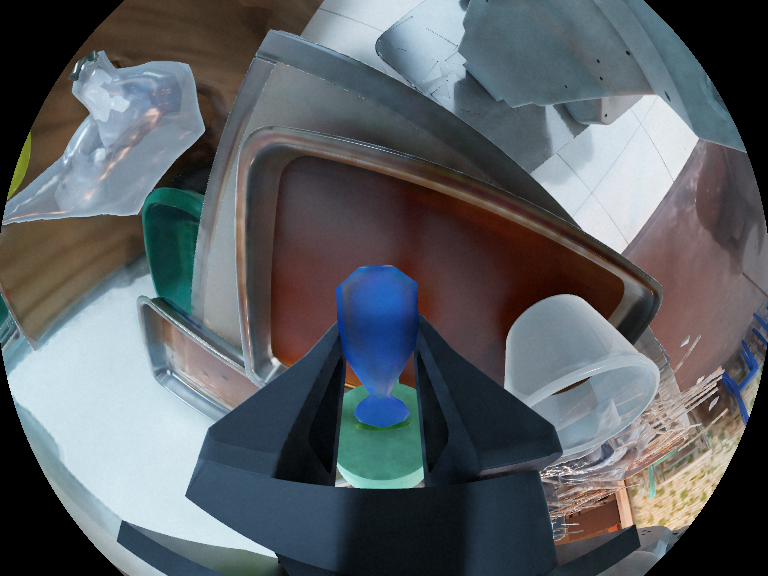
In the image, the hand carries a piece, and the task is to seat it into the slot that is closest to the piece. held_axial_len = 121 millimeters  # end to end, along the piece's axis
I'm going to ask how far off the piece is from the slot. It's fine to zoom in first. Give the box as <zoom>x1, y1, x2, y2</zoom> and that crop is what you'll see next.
<zoom>250, 260, 460, 470</zoom>
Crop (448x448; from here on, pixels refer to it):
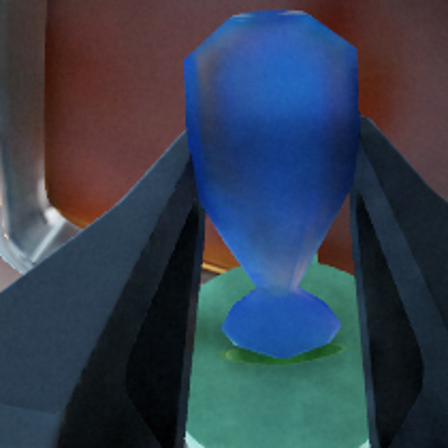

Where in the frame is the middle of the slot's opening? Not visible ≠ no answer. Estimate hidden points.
(282, 353)

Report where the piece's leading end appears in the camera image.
(282, 353)

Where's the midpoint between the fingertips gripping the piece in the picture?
(277, 143)

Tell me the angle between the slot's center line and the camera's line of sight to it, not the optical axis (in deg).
29°

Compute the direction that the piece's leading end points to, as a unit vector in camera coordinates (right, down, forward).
[0.01, 0.79, 0.62]

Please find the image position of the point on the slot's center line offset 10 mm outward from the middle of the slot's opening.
(281, 338)

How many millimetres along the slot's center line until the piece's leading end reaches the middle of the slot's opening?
6.7 mm

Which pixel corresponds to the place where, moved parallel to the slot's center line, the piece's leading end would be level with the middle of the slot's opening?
(283, 363)

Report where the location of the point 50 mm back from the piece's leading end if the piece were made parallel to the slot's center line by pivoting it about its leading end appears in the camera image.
(275, 256)

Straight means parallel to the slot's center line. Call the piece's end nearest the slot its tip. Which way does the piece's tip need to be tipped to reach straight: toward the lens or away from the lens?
Toward the lens, by 6°.

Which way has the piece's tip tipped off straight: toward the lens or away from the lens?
Away from the lens, by 6°.

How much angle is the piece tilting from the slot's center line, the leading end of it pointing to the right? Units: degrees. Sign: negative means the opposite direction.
-1

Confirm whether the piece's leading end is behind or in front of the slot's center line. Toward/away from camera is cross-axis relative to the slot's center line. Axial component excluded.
in front

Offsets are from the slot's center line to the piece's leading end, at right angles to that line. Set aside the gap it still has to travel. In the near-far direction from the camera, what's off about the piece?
It's too near the camera.
